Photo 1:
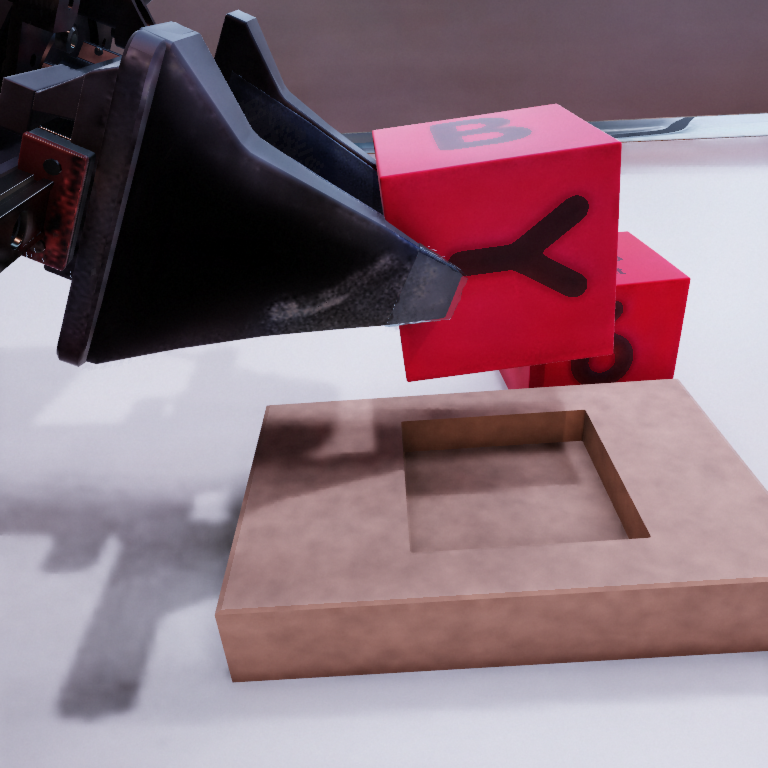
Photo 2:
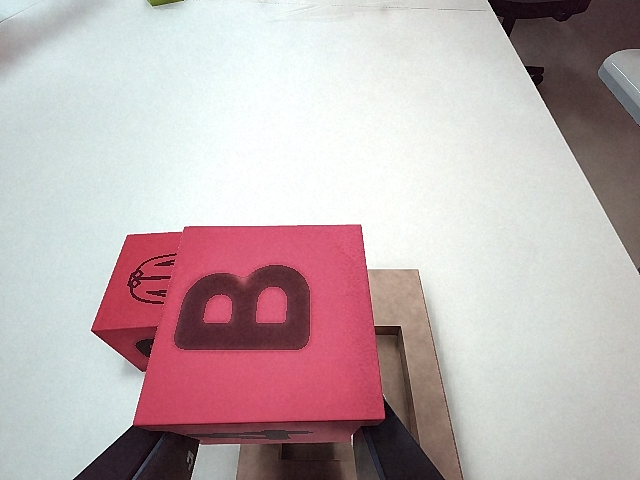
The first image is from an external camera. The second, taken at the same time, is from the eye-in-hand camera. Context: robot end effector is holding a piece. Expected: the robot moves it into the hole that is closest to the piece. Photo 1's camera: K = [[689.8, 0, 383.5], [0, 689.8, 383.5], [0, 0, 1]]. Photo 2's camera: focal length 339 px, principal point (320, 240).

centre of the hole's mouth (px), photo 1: (509, 471)
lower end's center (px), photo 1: (491, 324)
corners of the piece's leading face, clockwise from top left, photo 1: (394, 299), (558, 277), (613, 355), (406, 383)
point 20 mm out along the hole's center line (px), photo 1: (511, 407)
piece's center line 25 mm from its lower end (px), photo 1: (486, 236)
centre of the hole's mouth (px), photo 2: (346, 385)
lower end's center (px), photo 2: (283, 363)
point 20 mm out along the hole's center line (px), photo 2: (349, 370)
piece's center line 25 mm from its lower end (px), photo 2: (277, 340)
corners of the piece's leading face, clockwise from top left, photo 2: (223, 300), (348, 298), (359, 441), (200, 445)
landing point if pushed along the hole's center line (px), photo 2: (290, 388)
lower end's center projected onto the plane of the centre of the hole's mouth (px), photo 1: (489, 421)
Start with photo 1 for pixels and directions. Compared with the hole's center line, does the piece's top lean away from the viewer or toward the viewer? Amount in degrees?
1° toward
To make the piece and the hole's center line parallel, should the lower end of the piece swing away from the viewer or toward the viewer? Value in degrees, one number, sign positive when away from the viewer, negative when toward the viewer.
-1
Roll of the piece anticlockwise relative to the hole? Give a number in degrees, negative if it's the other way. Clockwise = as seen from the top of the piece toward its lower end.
+1
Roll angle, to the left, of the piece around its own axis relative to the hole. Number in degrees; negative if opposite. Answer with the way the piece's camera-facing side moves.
-1
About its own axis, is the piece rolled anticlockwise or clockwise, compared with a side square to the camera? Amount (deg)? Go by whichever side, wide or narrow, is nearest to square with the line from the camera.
9° anticlockwise
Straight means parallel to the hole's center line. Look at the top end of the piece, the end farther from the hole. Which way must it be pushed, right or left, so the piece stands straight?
Right
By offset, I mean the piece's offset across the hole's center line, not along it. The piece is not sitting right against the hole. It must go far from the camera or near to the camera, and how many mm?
Near to the camera, by 24.2 mm.
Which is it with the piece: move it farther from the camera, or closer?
Move it closer to the camera, 24.2 mm.
